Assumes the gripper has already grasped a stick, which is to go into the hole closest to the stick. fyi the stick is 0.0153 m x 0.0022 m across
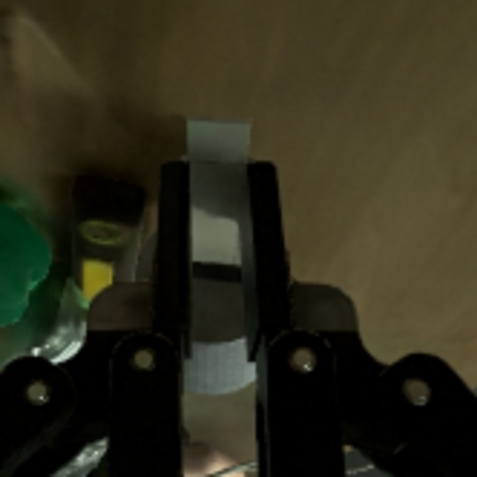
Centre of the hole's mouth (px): [212, 272]
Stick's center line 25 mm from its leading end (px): [214, 208]
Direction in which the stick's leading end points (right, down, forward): [0.03, 0.44, 0.90]
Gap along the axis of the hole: 3.7 mm
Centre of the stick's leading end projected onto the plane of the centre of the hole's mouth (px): [211, 266]
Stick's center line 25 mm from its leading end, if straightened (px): [213, 205]

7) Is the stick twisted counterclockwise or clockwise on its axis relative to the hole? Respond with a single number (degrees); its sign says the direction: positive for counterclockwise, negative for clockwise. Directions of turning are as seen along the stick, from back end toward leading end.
+3.4

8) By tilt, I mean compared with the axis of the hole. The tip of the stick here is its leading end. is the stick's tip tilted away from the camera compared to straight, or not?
yes

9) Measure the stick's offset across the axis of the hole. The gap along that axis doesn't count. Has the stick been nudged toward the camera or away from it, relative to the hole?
Away from it

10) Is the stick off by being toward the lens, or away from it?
Away from the lens, 1.9 mm.
